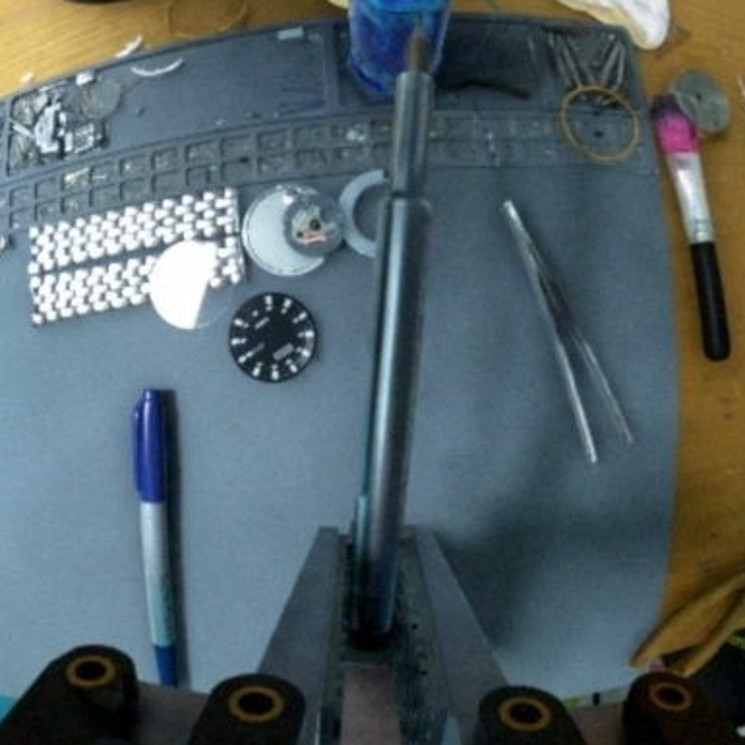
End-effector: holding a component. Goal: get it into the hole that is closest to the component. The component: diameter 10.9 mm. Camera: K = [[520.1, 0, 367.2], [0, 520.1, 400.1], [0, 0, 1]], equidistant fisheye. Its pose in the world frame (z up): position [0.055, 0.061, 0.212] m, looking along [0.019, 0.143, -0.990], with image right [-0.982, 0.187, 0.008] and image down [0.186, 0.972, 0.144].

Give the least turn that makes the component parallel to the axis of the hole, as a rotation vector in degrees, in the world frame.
[2, -1, 0]
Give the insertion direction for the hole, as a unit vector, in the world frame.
[0.26, 0.97, 0.00]
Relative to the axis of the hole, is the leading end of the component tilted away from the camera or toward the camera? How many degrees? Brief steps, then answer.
If it were straight, the component would be seen about 57° from end-on
It's seen about 55° from end-on
Its tail end leans 57 - 55 = 2° toward the camera, so its leading end points away from the camera
=> Away, 2°
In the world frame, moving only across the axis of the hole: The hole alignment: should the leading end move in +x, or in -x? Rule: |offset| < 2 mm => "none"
none
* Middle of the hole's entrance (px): [367, 635]
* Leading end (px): [368, 623]
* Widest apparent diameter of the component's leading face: 46 px
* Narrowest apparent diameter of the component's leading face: 25 px
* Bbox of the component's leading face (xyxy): [345, 610, 390, 636]
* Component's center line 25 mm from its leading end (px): [377, 530]
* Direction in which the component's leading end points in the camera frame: [-0.08, 0.98, 0.18]
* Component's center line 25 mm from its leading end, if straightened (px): [376, 528]
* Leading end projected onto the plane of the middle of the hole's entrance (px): [367, 631]
